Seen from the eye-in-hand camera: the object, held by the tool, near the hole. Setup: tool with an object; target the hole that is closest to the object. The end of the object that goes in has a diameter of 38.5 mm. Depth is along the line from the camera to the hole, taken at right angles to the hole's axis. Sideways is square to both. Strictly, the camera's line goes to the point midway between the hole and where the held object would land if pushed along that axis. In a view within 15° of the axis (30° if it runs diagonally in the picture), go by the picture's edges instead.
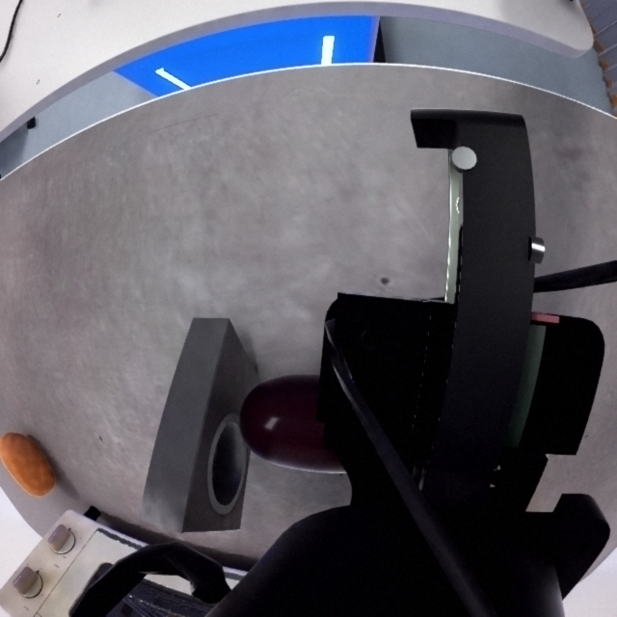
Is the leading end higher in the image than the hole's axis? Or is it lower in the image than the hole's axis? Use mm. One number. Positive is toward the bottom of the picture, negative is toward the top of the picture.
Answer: -23.7
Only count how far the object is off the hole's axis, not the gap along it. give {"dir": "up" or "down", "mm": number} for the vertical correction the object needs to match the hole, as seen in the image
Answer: {"dir": "down", "mm": 23.7}
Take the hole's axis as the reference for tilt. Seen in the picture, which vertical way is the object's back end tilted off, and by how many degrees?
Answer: Down, 4°
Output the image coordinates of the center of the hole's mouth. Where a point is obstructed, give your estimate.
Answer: (229, 464)
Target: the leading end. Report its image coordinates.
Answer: (242, 414)
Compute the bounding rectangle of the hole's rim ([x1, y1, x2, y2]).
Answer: [212, 422, 243, 505]
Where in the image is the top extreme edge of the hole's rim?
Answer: (233, 422)
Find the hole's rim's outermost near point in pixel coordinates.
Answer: (212, 465)
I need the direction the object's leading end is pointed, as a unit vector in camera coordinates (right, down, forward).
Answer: [-0.99, -0.08, 0.14]
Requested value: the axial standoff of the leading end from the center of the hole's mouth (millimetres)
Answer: 4.1
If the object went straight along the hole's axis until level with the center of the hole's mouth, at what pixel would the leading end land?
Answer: (233, 413)
